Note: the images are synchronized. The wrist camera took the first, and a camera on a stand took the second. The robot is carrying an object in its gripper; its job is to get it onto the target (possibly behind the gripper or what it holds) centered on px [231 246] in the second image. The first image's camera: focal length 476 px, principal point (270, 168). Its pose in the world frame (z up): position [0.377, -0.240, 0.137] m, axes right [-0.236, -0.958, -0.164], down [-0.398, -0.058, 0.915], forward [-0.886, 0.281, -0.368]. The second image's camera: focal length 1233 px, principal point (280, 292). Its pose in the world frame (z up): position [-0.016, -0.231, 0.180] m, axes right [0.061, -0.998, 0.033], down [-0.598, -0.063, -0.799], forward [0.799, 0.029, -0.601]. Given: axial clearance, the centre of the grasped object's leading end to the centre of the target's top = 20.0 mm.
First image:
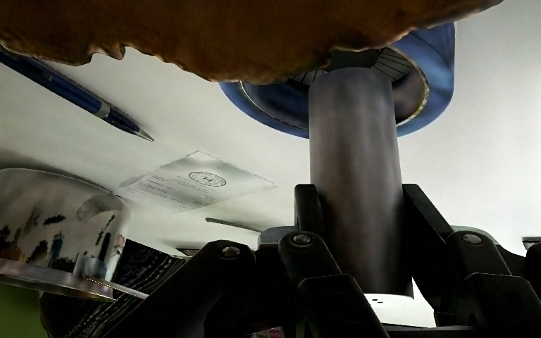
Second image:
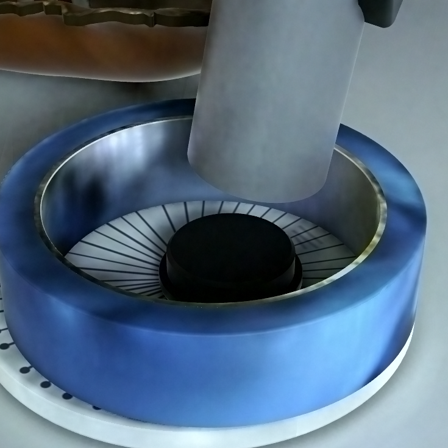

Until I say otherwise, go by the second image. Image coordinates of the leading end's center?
(257, 162)
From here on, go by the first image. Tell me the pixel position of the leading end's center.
(349, 91)
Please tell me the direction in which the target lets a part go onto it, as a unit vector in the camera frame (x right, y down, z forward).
[0.16, -0.92, 0.37]
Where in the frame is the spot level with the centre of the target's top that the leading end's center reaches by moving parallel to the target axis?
(354, 48)
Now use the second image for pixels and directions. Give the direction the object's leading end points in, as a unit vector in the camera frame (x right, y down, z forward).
[-0.19, 0.78, 0.60]
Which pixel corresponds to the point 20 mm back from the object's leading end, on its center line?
(273, 83)
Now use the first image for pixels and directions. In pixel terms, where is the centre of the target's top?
(342, 55)
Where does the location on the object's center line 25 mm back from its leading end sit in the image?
(353, 150)
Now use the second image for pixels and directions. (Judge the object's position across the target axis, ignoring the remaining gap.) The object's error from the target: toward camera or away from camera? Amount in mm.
Away from camera, 4 mm.
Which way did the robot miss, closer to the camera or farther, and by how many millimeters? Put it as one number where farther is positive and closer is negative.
+4 mm
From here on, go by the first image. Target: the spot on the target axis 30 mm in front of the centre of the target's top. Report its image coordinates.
(334, 120)
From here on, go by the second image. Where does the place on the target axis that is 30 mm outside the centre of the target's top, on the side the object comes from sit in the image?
(232, 131)
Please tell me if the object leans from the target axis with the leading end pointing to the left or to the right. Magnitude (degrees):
8.8° left
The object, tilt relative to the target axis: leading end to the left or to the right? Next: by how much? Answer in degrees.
8.8° left
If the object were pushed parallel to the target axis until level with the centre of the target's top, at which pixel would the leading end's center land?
(255, 236)
